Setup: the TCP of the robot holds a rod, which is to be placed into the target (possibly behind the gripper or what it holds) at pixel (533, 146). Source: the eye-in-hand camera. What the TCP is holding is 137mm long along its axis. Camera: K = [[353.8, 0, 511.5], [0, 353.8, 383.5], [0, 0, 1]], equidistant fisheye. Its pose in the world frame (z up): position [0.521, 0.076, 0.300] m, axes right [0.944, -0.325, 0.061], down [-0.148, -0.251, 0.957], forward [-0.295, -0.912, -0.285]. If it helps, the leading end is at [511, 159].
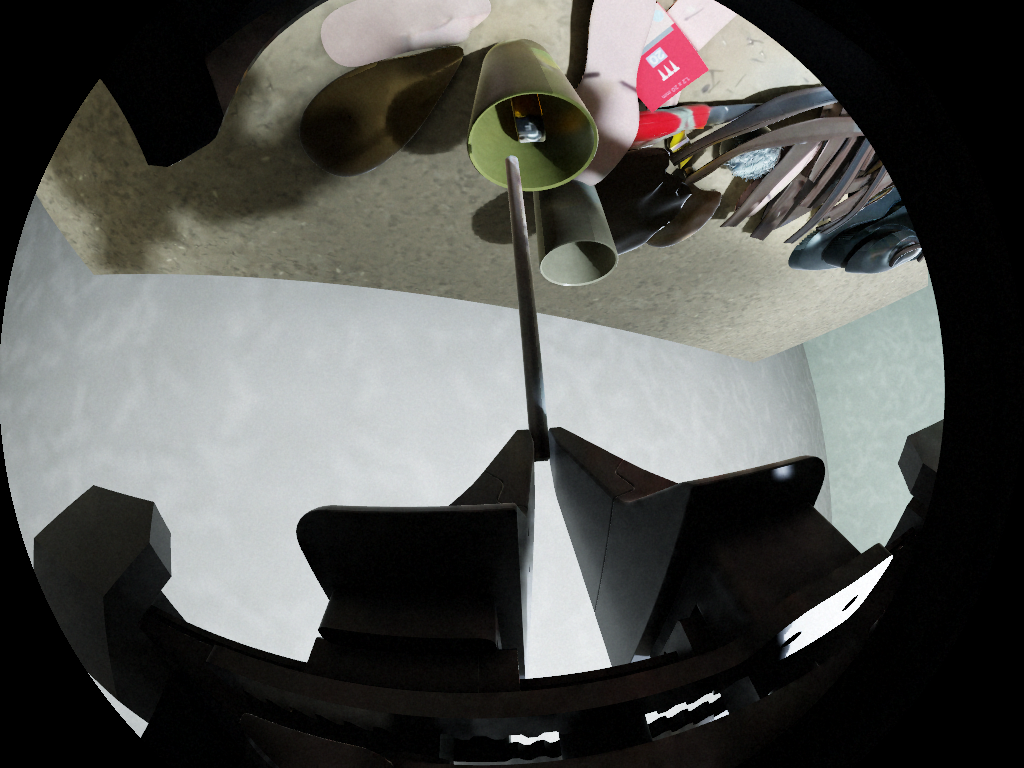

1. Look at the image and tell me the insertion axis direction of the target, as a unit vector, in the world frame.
[0.00, 0.00, -1.00]
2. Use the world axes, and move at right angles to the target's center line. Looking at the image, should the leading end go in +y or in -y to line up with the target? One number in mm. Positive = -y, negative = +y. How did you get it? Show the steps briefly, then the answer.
Move right ≈ 12.3 mm, along [0.98, -0.20, 0.00]
Move away from the camera ≈ 13.9 mm, along [-0.20, -0.98, 0.00]
y: 12.3 × -0.2 + 13.9 × -0.98 = -16.1 mm
=> 16.1
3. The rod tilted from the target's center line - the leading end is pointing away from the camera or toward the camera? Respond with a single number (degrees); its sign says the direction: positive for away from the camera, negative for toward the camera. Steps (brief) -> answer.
Leading end at [511, 159]
50 mm back along its center line: [519, 234]
If it were straight, that would be at [518, 233]
The difference has a component of 1.3 px away from the camera
At about 1.6 px/mm, that's 1.3 / 1.6 = 0.8 mm
Its tail end leans asin(0.8 / 50) = 1° that way, so its leading end points toward the camera
=> -1
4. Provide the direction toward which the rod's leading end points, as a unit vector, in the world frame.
[0.00, 0.02, -1.00]
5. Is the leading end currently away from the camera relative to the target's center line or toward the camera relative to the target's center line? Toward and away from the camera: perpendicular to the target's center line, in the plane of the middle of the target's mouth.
toward
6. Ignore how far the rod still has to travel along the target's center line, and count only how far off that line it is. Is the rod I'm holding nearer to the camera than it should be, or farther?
It's nearer than it should be.
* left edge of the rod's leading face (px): [504, 160]
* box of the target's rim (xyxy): [470, 93, 594, 189]
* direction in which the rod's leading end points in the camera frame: [-0.07, -0.96, 0.27]
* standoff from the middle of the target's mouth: 28.6 mm
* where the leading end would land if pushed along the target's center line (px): [508, 129]
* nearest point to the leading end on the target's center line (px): [539, 176]
